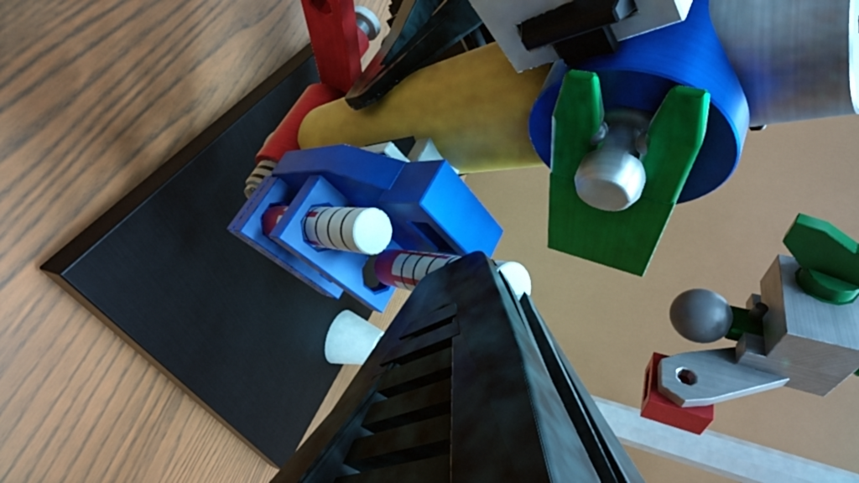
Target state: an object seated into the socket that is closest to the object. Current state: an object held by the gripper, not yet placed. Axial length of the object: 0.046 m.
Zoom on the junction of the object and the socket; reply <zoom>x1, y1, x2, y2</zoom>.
<zoom>360, 200, 490, 330</zoom>
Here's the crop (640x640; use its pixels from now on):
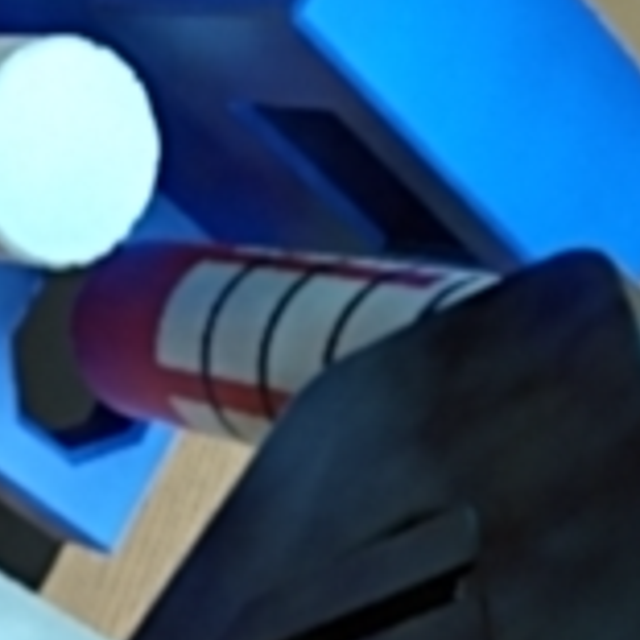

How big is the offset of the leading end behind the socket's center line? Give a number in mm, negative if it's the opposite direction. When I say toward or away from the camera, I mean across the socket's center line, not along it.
0.2

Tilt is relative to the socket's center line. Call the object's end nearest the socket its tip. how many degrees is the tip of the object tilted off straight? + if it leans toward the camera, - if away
-11°

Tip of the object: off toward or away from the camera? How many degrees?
Away, 11°

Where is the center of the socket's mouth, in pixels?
x=94, y=354

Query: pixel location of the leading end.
x=127, y=323

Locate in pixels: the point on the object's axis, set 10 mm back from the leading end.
x=223, y=340

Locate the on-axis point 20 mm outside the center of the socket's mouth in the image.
x=362, y=407

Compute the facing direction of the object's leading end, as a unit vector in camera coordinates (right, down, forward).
[-0.53, -0.04, 0.84]

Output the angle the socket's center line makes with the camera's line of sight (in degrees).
38

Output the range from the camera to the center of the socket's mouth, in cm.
11.5 cm

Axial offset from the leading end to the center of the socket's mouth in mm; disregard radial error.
1.9 mm

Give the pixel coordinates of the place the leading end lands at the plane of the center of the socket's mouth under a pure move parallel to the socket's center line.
x=105, y=319
